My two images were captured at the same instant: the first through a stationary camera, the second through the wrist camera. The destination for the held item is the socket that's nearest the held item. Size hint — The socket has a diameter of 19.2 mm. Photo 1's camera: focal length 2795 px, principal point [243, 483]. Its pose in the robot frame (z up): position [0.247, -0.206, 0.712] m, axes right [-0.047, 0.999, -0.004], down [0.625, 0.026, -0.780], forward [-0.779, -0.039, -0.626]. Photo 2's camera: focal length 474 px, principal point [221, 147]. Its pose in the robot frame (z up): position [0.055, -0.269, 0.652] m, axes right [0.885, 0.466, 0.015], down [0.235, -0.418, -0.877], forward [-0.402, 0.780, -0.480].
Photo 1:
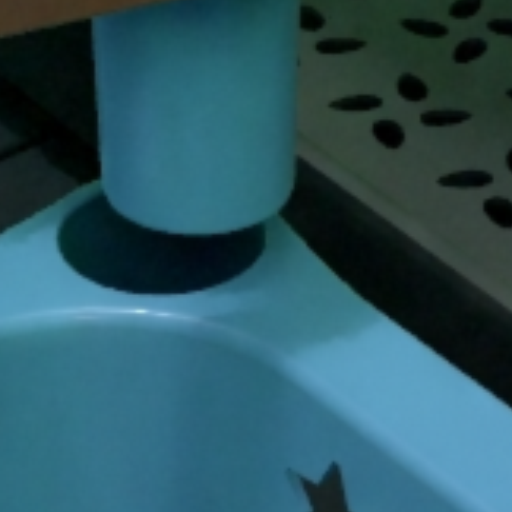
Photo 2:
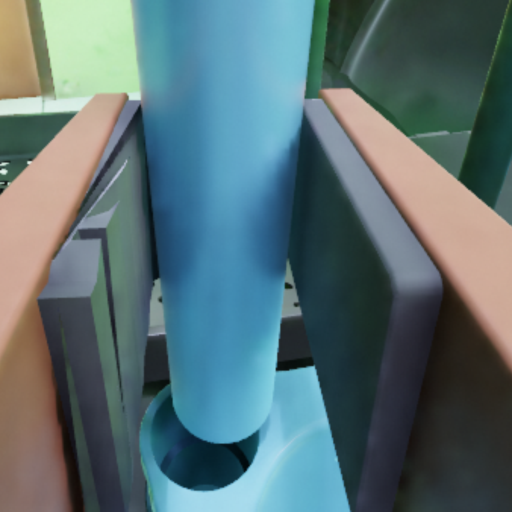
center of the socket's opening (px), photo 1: [161, 233]
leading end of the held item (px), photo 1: [198, 191]
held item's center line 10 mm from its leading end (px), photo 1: [197, 95]
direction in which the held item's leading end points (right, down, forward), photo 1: [0.01, 0.79, 0.61]
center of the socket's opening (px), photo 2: [204, 429]
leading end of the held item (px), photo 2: [222, 396]
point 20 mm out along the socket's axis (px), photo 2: [204, 354]
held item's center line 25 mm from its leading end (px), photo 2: [222, 293]
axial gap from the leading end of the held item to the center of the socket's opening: 5.7 mm
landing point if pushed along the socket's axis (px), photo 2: [221, 416]
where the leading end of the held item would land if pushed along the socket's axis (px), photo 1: [199, 243]
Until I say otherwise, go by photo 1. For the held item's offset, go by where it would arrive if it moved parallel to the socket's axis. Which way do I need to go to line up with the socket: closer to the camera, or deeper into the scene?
Deeper into the scene.
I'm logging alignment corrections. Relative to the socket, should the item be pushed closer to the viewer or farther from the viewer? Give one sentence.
It should be pushed farther from the viewer.
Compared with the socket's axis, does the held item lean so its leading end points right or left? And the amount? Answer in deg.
0°
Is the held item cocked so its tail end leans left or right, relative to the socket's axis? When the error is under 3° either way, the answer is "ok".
ok
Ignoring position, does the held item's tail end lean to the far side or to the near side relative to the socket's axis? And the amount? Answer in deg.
1° to the far side
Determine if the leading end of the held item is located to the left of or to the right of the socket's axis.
right
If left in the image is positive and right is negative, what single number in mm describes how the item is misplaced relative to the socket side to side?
-3.5 mm
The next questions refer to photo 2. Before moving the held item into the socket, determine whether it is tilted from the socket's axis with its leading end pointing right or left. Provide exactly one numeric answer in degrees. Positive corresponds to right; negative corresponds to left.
+1
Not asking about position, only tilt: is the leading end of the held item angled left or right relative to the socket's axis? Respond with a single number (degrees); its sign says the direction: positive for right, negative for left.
+1
